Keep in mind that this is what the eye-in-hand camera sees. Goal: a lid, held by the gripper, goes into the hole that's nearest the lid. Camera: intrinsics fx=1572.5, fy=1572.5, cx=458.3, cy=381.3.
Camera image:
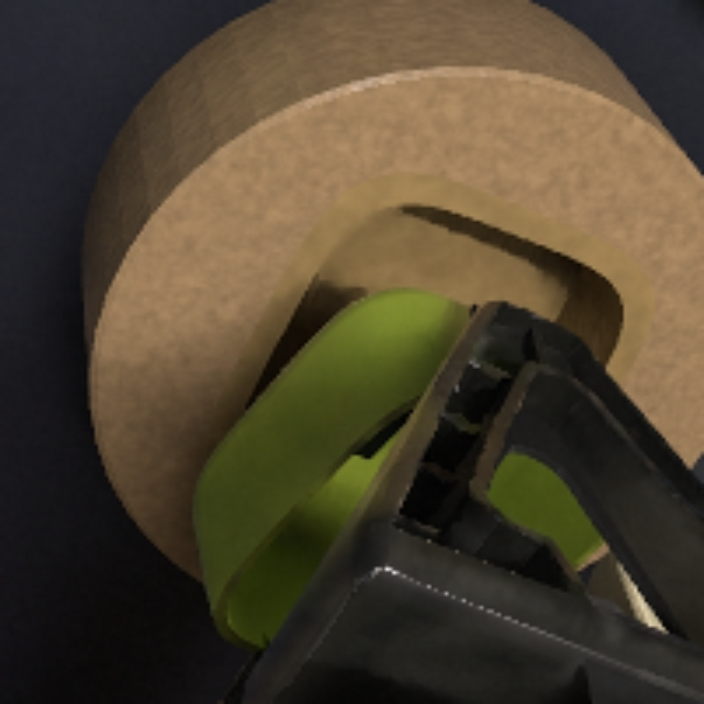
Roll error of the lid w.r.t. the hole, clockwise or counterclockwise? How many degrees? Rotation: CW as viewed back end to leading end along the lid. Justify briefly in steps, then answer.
Across its leading end, its midline runs from (284, 526) to (485, 310)
Matched to the hole, that would run from (307, 531) to (463, 302)
So it's rolled about 10° clockwise
So: Clockwise, 10°
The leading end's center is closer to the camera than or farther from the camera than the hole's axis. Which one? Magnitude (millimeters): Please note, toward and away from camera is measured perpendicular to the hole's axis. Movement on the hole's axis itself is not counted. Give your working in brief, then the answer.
Leading end at (381, 422), hole at (431, 382)
Gap along the axis ≈ 13.0 mm
Pushed straight in, it lands at (363, 365)
Its miss has a component of 38.3 px closer to the camera
Scale that way ≈ 6.14 px/mm
Offset = 38.3 / 6.14 = 6.2 mm
So: Closer, 6.2 mm
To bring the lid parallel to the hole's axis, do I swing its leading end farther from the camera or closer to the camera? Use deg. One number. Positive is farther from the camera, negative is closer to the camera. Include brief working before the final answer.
Leading end at (381, 422)
10 mm back along its center line: (405, 479)
If it were straight, that would be at (396, 470)
The difference has a component of 12.8 px farther from the camera
At about 6.47 px/mm, that's 12.8 / 6.47 = 2.0 mm
Its back end leans asin(2.0 / 10) = 12° that way, so its leading end points closer to the camera
So: +12
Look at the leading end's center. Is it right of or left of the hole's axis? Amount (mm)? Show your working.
Leading end at (381, 422), hole at (431, 382)
Gap along the axis ≈ 13.0 mm
Pushed straight in, it lands at (363, 365)
Its miss has a component of 59.5 px left
Scale that way ≈ 7.56 px/mm
Offset = 59.5 / 7.56 = 7.9 mm
So: Left, 7.9 mm
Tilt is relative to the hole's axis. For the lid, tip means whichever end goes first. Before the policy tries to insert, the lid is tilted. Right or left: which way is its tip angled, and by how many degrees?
Left, 3 degrees
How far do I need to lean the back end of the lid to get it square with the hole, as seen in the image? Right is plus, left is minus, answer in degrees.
-3°
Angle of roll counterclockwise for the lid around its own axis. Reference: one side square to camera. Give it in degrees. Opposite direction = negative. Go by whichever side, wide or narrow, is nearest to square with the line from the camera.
+34
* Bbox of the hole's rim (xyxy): [237, 205, 622, 533]
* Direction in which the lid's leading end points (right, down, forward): [-0.33, -0.67, 0.66]
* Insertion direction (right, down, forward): [-0.22, -0.55, 0.80]
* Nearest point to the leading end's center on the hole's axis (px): (453, 438)
